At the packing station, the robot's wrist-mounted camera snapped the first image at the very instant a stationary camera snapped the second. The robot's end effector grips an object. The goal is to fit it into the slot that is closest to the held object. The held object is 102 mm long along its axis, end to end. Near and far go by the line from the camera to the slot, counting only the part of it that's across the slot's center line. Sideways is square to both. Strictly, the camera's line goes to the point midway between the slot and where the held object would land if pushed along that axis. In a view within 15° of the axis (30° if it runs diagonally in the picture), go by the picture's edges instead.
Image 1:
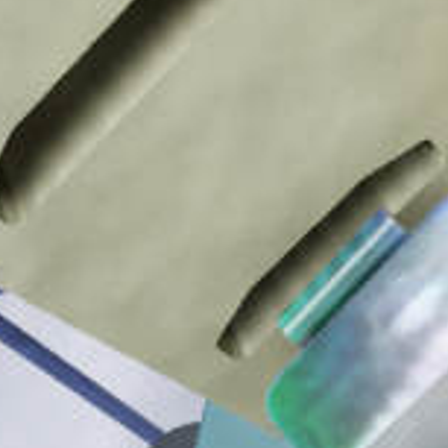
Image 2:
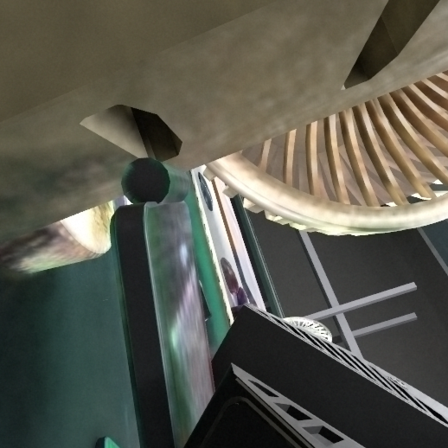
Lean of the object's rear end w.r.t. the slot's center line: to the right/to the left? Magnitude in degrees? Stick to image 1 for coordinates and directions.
right, 7°

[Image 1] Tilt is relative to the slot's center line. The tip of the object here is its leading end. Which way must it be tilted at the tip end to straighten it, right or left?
right
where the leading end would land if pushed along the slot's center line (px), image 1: (324, 249)

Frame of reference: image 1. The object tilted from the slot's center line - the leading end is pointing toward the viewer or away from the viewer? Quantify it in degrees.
toward, 11°
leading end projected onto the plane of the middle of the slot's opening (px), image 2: (148, 139)
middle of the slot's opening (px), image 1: (324, 250)
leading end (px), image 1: (334, 265)
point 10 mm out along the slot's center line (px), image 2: (164, 186)
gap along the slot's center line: 5 mm
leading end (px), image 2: (156, 162)
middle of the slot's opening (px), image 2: (147, 139)
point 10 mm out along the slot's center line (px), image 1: (345, 283)
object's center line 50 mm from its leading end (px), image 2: (192, 410)
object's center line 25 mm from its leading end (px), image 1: (418, 361)
